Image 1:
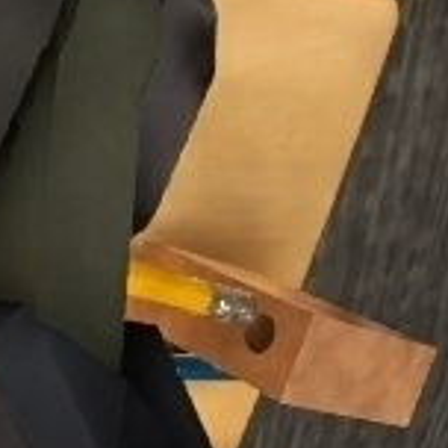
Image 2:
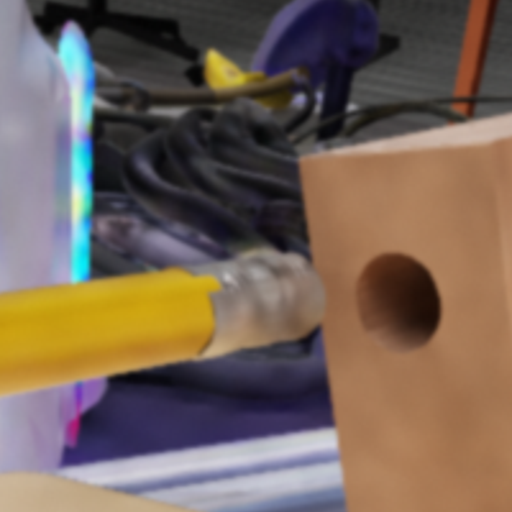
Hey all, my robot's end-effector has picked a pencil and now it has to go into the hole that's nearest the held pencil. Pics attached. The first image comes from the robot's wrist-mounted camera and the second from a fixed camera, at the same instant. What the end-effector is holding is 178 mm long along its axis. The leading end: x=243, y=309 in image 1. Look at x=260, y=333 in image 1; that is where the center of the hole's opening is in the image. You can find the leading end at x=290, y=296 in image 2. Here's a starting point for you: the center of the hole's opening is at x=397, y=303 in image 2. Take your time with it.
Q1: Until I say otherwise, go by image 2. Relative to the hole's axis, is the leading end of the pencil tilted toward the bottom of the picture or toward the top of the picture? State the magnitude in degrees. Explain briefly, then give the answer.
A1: Leading end at x=290, y=296
20 mm back along its center line: x=140, y=322
If it were straight, that would be at x=144, y=341
The difference has a component of 19.4 px toward the top of the picture
At about 12.55 px/mm, that's 19.4 / 12.55 = 1.5 mm
Its back end leans asin(1.5 / 20) = 4° that way, so its leading end points toward the bottom of the picture
Final answer: 4° down
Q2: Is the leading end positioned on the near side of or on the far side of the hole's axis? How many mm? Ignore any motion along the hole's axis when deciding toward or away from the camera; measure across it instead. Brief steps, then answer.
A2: Image 2: leading end at x=290, y=296, hole at x=397, y=303
Image 1: leading end at x=243, y=309, hole at x=260, y=333
Let g be the gap along the axis, d the offset away from image 2's camera, and s the offset downward in image 2
s ≈ -3.5 mm
In image 2 it looks 8.9 mm out along the axis: 0.57 g + 0.82 d + 0.01 s = 8.9
In image 1 it looks -4.2 mm across the axis (down is positive): -1.0 d + 0.08 s = -4.2
Solving: g = 10.0 mm, d = 3.9 mm
Final answer: 3.9 mm to the far side
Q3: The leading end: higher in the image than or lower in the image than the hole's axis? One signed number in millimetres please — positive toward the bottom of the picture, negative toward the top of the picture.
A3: -3.5
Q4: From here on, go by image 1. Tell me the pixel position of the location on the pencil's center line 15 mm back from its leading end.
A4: x=198, y=297
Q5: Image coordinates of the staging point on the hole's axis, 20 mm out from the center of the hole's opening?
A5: x=197, y=317
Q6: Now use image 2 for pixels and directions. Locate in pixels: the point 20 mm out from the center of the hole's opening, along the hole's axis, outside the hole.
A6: x=268, y=346
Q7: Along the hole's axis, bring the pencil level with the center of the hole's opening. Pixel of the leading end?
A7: x=352, y=277
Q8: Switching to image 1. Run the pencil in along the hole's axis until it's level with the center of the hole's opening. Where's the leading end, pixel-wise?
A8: x=274, y=317
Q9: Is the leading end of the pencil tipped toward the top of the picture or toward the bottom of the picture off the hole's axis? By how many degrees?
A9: 0°
